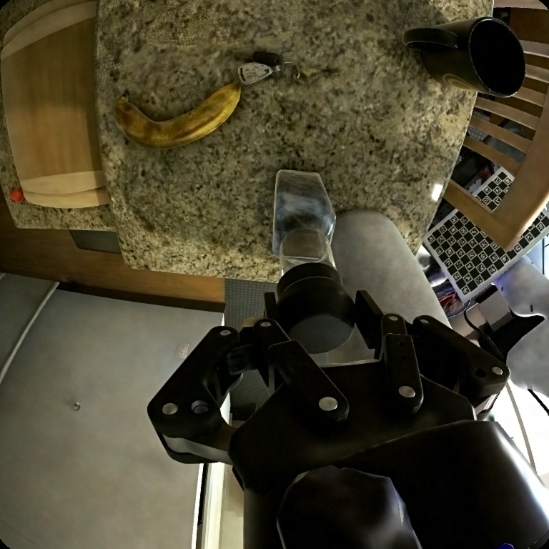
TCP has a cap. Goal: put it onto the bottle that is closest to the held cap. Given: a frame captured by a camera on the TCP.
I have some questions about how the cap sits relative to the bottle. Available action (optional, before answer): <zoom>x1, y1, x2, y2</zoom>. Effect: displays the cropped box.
<zoom>230, 190, 390, 350</zoom>
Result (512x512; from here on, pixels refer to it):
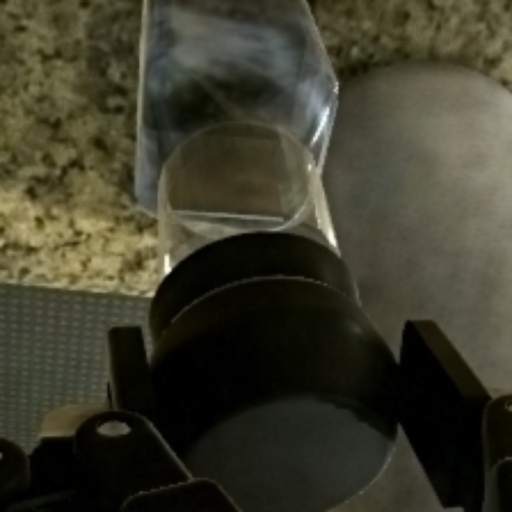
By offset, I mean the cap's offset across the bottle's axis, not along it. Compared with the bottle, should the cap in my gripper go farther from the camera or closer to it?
It should go farther from the camera.
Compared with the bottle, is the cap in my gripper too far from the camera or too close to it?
It's too close to the camera.
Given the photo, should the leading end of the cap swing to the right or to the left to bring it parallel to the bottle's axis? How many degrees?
4 degrees right
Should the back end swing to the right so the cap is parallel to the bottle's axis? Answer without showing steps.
No
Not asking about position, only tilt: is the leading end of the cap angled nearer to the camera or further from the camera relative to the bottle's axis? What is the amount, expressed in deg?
1 degree further
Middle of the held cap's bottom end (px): (254, 315)
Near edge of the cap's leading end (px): (244, 232)
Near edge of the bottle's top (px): (243, 217)
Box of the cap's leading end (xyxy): [149, 230, 357, 387]
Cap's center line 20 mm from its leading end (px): (267, 380)
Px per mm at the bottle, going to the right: 4.2
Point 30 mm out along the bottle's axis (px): (263, 385)
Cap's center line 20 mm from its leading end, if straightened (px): (262, 382)
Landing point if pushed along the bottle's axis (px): (250, 282)
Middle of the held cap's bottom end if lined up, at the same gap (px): (255, 322)
